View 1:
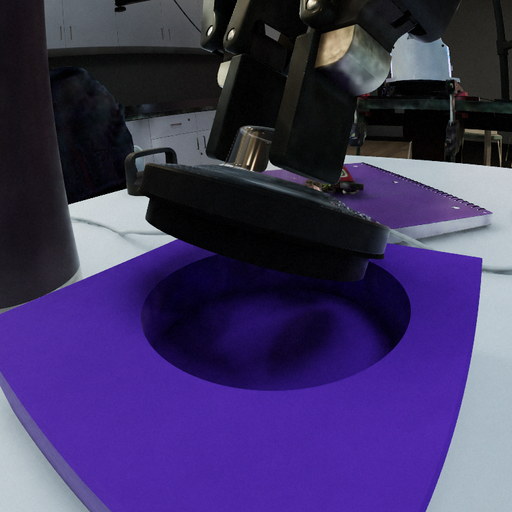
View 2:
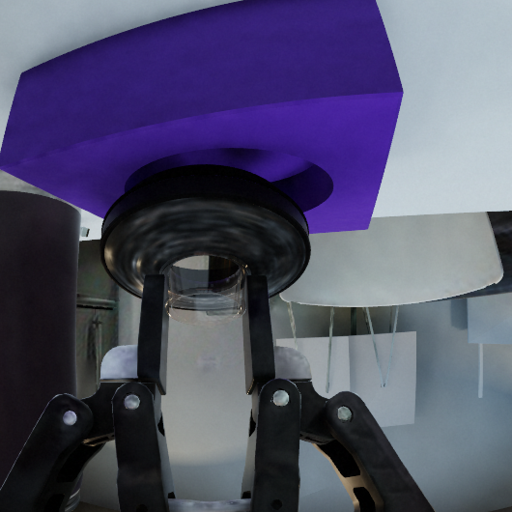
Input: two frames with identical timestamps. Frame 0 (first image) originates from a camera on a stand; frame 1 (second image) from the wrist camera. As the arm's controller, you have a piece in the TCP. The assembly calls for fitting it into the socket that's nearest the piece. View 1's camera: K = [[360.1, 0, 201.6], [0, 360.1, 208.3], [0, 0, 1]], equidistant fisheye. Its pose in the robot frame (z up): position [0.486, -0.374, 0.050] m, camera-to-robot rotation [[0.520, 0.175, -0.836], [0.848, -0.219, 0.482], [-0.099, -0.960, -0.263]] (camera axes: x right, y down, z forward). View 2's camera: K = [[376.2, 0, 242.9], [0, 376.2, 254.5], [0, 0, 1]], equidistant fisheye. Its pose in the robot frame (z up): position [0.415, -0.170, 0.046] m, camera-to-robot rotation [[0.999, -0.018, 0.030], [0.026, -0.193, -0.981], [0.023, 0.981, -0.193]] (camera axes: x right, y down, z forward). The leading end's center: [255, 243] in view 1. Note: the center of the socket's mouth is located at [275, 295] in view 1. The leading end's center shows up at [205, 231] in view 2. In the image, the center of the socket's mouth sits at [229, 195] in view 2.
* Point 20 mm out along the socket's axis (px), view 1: [273, 234]
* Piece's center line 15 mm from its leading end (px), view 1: [268, 196]
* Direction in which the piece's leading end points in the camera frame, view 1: [-0.25, 0.97, 0.08]
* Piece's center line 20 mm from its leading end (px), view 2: [205, 276]
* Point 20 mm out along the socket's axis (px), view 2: [229, 244]
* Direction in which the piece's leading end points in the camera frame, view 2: [-0.06, -0.83, 0.56]
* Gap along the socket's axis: 14.6 mm
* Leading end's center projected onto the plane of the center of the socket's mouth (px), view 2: [205, 195]
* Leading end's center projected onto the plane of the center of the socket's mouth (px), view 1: [257, 284]

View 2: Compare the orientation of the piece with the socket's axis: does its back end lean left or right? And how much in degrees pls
1° right

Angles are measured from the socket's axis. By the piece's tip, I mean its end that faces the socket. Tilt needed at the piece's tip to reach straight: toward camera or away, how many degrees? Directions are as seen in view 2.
Toward, 23°

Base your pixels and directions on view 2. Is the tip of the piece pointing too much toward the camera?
No

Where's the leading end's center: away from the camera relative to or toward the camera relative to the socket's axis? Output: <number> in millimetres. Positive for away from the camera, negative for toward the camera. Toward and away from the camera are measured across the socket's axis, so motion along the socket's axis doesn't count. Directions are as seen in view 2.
-0.2

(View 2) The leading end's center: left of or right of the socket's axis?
Left

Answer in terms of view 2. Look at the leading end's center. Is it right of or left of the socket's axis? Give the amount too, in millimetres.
9.4 mm left
